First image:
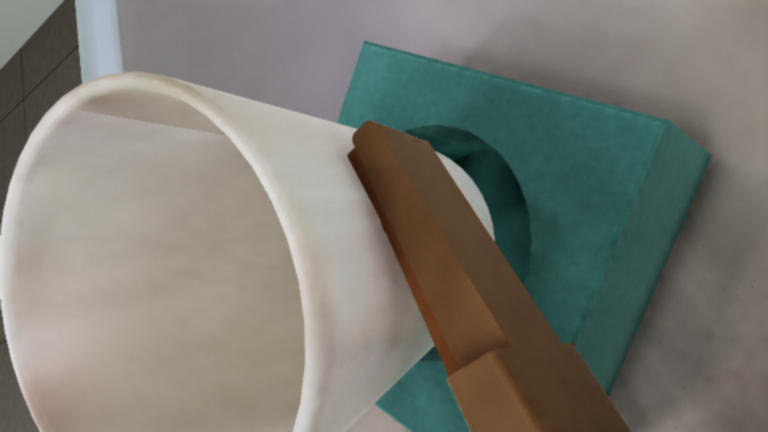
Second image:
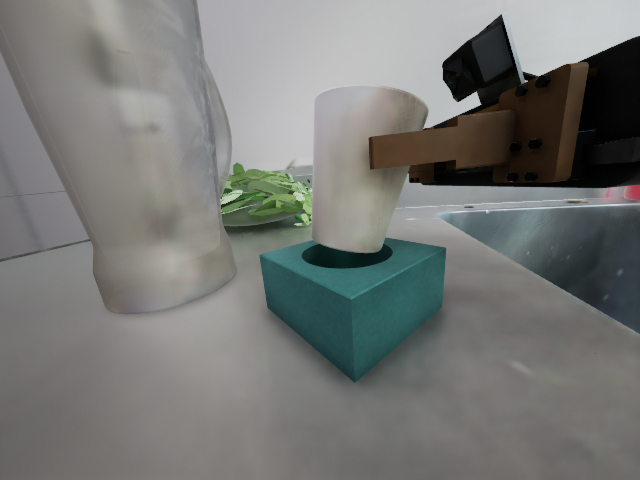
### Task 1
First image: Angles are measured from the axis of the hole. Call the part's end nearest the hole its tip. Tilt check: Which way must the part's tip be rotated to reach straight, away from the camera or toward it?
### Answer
The tip must be rotated 8° toward the camera.
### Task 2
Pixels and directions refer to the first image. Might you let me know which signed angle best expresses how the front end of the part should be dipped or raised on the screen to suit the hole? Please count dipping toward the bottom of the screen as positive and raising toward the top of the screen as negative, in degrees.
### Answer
+10°
